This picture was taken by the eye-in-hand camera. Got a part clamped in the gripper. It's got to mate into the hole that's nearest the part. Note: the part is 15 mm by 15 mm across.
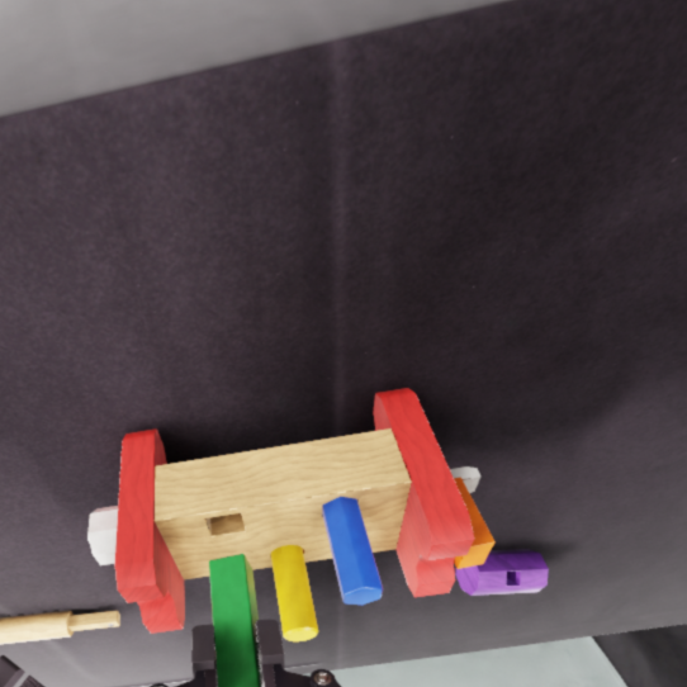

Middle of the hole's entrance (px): [226, 525]
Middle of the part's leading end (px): [230, 563]
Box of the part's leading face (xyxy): [208, 551, 252, 575]
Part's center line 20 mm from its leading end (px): [235, 610]
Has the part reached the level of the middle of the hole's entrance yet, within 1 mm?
No
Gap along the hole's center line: 20.0 mm
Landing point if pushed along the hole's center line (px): [226, 522]
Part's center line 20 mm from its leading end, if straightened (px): [235, 610]
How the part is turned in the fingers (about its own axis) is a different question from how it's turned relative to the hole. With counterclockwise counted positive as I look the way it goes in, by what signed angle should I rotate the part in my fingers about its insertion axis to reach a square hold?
-14°
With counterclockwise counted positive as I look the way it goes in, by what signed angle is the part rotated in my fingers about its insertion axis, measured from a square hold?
14°
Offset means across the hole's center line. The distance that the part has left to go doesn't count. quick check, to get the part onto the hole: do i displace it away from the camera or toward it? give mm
away from the camera, 2.4 mm
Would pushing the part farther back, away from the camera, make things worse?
No
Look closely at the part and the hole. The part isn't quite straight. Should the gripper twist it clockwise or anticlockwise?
clockwise
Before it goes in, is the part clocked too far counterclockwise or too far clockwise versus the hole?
counterclockwise
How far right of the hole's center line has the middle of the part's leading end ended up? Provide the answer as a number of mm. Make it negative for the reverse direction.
0.5
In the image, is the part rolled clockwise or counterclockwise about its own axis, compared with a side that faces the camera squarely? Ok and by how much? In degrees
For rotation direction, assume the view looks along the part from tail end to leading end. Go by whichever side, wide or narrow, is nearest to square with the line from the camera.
13° counterclockwise
